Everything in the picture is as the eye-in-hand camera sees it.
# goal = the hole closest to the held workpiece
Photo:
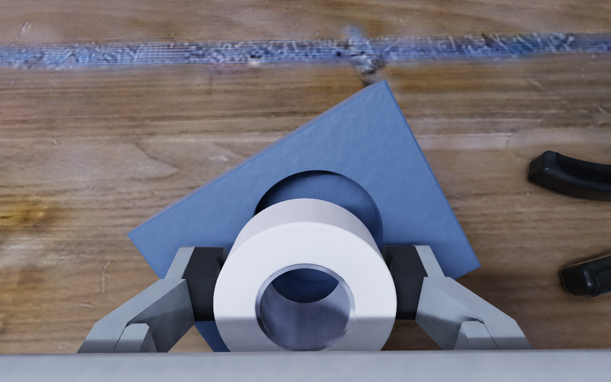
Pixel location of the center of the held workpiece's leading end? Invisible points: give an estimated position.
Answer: [304, 269]
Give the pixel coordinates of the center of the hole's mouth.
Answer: [316, 236]
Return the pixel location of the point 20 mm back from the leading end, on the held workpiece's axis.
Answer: [305, 300]
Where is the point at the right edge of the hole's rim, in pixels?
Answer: [383, 230]
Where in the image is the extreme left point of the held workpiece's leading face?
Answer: [230, 275]
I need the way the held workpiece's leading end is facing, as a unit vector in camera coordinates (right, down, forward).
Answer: [0.00, -0.25, 0.97]
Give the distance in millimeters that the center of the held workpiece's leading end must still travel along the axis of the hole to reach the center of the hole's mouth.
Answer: 19.5 mm
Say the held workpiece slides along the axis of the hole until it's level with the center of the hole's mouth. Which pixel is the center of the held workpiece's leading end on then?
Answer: [304, 249]
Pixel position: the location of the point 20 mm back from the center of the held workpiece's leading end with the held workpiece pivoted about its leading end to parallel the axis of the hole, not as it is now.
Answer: [305, 298]
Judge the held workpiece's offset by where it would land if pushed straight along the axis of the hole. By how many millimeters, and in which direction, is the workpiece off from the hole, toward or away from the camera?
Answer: 5.2 mm away from the camera
